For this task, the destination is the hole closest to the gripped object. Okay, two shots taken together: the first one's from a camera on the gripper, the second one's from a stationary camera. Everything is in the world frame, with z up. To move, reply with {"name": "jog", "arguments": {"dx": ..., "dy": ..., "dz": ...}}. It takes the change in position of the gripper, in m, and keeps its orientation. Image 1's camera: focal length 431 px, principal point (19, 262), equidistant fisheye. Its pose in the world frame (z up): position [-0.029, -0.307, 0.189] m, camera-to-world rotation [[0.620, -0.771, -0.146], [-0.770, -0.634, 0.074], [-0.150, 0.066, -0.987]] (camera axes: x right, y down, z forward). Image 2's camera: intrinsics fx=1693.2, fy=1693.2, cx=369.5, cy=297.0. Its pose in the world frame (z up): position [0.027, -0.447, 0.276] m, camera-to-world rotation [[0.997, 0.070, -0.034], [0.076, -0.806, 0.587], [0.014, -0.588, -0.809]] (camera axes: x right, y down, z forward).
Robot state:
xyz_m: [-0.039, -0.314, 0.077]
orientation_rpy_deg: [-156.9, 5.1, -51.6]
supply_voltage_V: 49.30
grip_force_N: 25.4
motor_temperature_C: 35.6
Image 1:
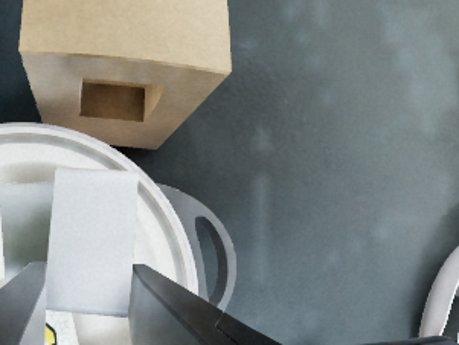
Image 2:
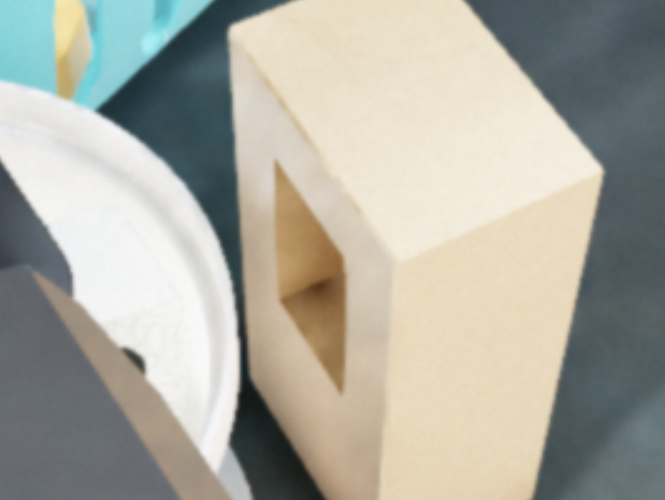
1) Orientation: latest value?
[-156.9, 5.1, -51.6]
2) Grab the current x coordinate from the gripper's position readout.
-0.039
